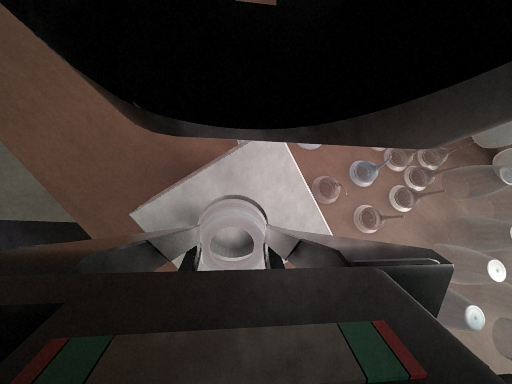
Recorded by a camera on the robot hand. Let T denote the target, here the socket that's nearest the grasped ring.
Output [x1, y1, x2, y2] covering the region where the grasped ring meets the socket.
[170, 170, 300, 300]
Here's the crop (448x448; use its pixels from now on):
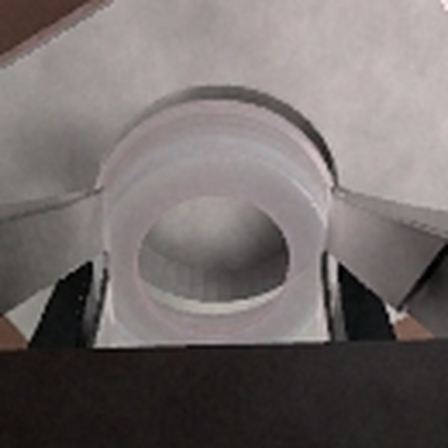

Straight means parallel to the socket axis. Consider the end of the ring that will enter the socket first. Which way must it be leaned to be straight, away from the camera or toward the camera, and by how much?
Toward the camera, 3.9°

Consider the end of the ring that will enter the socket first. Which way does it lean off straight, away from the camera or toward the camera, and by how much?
Away from the camera, 3.9°

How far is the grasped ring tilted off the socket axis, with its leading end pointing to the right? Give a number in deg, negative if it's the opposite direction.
-0.6
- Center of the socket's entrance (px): (219, 199)
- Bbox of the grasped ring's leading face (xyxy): [93, 99, 336, 321]
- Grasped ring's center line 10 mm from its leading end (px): (215, 241)
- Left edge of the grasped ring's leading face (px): (92, 210)
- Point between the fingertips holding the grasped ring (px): (216, 225)
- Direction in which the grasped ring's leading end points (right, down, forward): [-0.10, -0.23, 0.97]
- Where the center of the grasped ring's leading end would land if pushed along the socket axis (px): (218, 199)
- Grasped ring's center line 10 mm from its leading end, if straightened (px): (214, 245)
